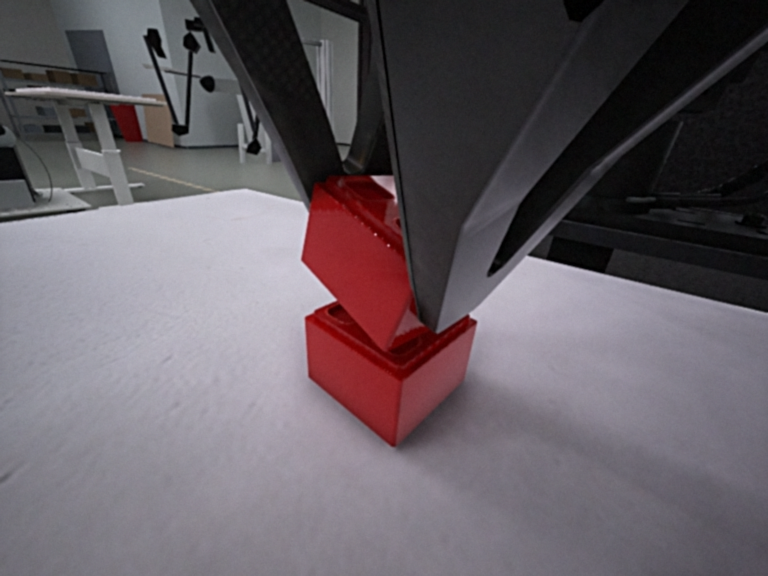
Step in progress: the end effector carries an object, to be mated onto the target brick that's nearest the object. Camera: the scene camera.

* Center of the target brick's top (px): [393, 312]
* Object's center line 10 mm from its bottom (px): [402, 250]
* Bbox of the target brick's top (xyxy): [309, 276, 473, 368]
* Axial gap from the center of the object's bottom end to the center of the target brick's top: 6.7 mm
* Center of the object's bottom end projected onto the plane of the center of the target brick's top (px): [387, 308]

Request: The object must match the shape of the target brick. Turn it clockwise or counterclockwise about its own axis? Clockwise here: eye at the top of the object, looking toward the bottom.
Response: Counterclockwise

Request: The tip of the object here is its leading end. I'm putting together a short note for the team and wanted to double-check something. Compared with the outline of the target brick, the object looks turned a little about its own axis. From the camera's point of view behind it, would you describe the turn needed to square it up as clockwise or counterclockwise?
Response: Counterclockwise

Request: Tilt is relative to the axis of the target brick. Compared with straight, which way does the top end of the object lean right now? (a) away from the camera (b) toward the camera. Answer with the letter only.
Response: b

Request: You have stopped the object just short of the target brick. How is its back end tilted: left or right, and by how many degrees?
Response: Right, 14°

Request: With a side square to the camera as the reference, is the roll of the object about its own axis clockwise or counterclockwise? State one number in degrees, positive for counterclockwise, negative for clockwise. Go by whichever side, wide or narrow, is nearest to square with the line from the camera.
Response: -35

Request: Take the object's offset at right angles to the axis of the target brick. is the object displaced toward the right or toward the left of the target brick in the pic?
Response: toward the left

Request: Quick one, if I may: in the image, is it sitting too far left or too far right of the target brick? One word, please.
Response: left

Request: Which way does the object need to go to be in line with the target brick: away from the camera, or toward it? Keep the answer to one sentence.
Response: It needs to go toward the camera.

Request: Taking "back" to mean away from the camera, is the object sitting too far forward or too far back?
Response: too far back

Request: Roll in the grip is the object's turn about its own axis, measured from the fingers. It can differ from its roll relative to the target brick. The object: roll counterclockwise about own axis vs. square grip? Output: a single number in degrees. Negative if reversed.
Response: 0
